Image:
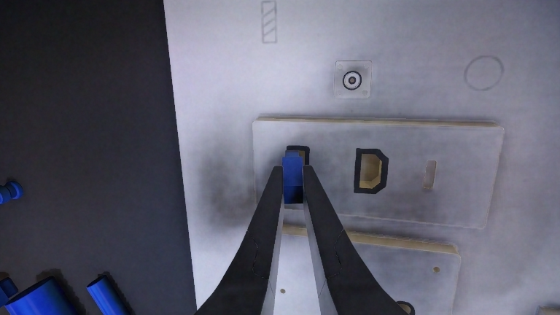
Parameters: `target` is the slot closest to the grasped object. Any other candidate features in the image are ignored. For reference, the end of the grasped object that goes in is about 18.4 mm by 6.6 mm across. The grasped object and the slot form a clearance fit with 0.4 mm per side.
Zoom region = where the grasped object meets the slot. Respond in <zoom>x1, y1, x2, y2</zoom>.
<zoom>230, 130, 330, 230</zoom>
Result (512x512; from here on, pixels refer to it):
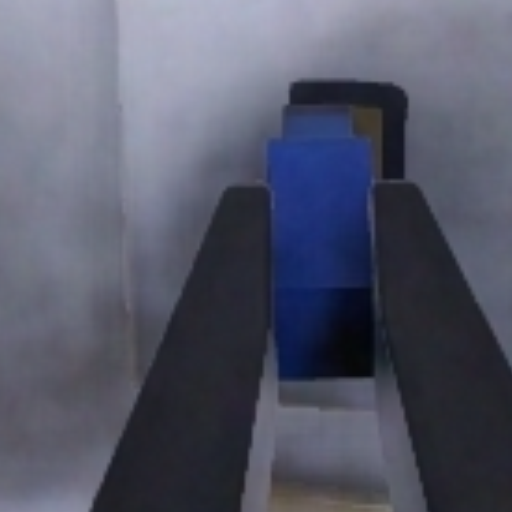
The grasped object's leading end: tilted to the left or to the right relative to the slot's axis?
left
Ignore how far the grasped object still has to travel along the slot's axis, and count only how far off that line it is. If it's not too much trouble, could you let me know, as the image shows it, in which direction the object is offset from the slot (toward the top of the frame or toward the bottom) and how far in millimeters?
Toward the top of the frame, 2 mm
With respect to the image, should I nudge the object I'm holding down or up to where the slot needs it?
down
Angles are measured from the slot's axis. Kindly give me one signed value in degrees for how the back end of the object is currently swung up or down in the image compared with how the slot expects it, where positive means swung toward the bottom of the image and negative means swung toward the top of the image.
+12°
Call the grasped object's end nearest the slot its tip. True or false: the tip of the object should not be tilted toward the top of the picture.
True
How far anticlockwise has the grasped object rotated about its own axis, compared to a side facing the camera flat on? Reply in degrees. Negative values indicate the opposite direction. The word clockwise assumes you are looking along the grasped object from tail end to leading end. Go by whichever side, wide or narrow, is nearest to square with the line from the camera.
-2
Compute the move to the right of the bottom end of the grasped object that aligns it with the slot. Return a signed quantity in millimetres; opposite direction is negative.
2
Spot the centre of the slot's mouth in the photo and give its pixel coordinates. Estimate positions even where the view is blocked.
(346, 196)
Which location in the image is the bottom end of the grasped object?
(318, 184)
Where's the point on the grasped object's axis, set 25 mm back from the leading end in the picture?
(325, 329)
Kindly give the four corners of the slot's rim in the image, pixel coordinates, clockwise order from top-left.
(311, 103), (383, 107), (381, 286), (311, 280)
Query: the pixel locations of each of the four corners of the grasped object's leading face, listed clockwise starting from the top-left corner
(283, 105), (349, 103), (351, 259), (288, 261)
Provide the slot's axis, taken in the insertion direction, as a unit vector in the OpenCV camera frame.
[0.24, -0.27, 0.93]
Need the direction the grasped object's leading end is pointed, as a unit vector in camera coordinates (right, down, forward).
[0.01, -0.48, 0.88]
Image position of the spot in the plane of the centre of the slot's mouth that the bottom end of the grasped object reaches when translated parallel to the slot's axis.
(324, 175)
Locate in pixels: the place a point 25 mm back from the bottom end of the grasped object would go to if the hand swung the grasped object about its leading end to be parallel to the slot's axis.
(260, 271)
